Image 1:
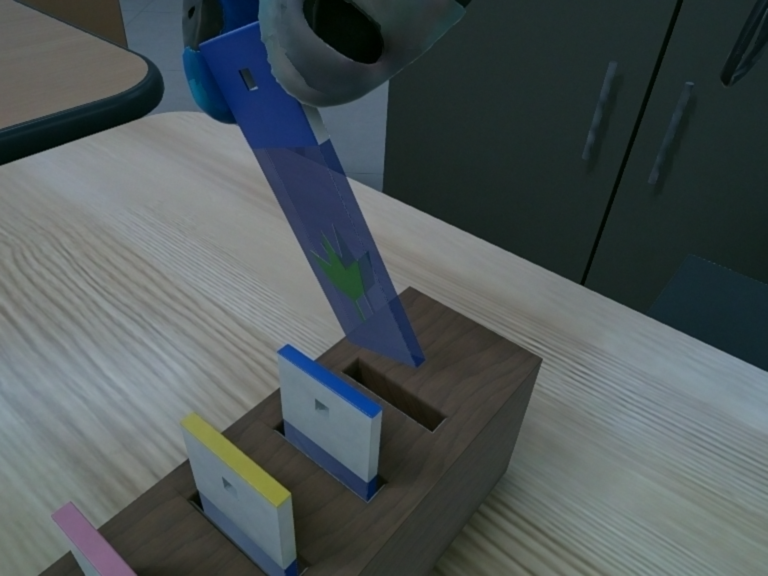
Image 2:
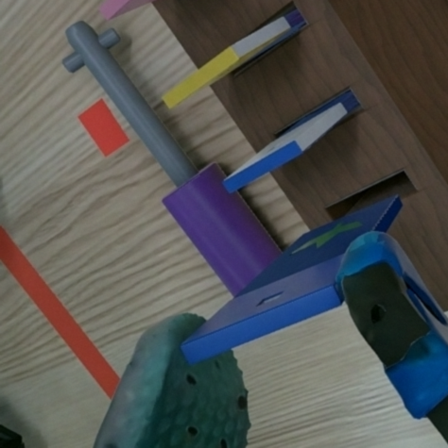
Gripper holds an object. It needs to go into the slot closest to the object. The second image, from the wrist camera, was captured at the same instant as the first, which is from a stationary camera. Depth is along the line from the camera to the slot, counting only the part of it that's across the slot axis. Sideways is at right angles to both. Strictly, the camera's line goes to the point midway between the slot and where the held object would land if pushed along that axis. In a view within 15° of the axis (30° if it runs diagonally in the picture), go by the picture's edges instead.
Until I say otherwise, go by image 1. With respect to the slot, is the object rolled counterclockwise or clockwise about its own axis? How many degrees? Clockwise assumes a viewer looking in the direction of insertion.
Clockwise, 6°
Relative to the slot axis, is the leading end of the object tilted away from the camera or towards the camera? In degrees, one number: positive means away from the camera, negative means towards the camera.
-8
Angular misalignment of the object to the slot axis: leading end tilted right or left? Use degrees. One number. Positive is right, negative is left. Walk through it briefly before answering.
Leading end at [385, 350]
50 mm back along its center line: [295, 161]
If it were straight, that would be at [399, 162]
The difference has a component of 107.8 px left
At about 5.17 px/mm, that's 107.8 / 5.17 = 20.9 mm
Its back end leans asin(20.9 / 50) = 25° that way, so its leading end points right
Answer: 25
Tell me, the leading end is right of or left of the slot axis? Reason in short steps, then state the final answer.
Leading end at [385, 350], slot at [393, 393]
Gap along the axis ≈ 13.4 mm
Pushed straight in, it lands at [382, 387]
Its miss has a component of 12.0 px left
Scale that way ≈ 3.95 px/mm
Offset = 12.0 / 3.95 = 3.0 mm
Answer: Left
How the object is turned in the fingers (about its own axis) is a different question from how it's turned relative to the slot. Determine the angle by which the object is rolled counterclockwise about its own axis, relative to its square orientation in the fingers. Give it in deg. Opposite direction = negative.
0
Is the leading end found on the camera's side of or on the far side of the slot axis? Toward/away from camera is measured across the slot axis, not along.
Far side
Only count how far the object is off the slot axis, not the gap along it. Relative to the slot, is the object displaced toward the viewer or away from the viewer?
Away from the viewer
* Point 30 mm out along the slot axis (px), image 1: [402, 303]
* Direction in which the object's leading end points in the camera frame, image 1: [0.36, 0.81, 0.47]
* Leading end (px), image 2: [352, 220]
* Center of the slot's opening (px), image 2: [367, 200]
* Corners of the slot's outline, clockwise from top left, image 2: [322, 208], [402, 169], [416, 191], [335, 227]
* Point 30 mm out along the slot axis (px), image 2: [311, 262]
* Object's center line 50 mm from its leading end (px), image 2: [301, 277]
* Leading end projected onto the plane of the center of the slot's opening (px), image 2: [375, 194]
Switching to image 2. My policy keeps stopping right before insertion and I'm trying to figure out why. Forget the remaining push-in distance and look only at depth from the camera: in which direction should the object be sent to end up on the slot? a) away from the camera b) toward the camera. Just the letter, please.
a
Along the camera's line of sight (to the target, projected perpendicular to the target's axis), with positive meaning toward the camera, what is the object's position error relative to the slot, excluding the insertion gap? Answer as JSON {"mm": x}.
{"mm": 3.3}
